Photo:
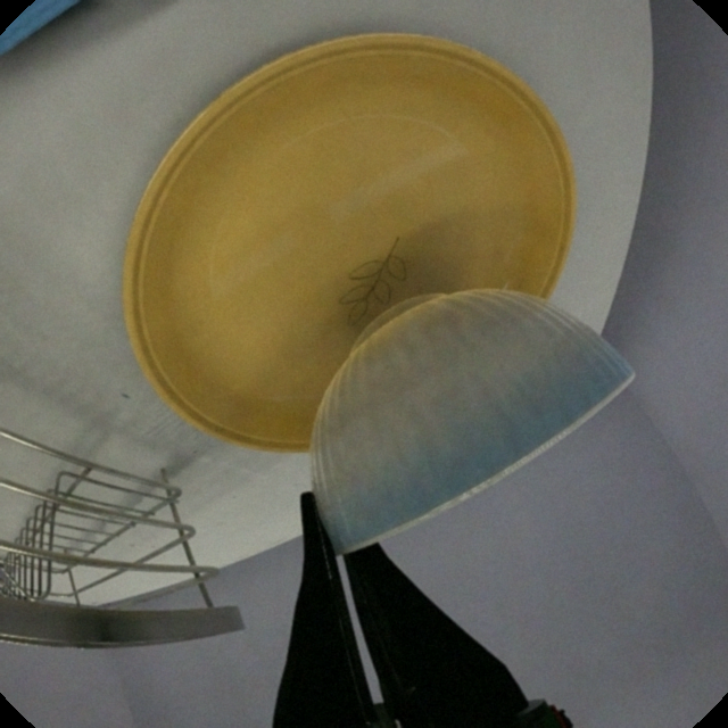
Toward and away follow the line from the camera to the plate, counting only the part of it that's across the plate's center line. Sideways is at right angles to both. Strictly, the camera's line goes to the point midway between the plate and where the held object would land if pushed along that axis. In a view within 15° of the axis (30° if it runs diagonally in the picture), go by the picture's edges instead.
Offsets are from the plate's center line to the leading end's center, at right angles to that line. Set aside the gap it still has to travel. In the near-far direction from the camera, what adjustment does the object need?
Move it nearer the camera.
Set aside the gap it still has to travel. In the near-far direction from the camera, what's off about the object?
It's too far from the camera.
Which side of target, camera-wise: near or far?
Far.
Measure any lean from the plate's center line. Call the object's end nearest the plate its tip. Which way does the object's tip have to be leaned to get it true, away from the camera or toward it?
Away
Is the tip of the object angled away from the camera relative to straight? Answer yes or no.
no
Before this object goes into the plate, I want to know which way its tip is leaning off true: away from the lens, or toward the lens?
Toward the lens
